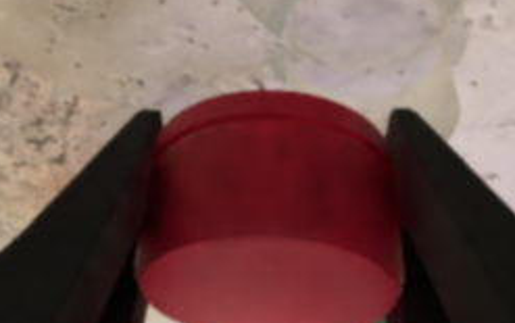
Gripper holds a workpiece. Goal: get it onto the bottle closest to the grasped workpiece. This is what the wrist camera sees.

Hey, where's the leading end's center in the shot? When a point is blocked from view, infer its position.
[271, 163]
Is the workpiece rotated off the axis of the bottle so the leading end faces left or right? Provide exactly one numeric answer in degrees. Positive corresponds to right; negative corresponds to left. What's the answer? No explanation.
0
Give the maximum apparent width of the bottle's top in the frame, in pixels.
176 px
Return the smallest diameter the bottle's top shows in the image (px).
113 px
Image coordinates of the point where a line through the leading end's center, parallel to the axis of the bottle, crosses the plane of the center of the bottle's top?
[273, 112]
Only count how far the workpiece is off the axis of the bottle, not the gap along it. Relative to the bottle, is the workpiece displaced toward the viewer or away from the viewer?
Toward the viewer
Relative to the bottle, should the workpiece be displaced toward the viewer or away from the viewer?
Away from the viewer
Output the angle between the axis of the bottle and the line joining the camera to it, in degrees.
50 deg
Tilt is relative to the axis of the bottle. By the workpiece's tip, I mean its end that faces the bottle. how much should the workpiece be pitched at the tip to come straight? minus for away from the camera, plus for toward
-4°
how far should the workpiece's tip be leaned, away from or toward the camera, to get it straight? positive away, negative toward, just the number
+4°
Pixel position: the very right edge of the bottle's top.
[461, 116]
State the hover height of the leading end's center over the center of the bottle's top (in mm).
9.0 mm
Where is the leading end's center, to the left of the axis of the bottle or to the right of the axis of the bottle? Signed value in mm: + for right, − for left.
-14.1
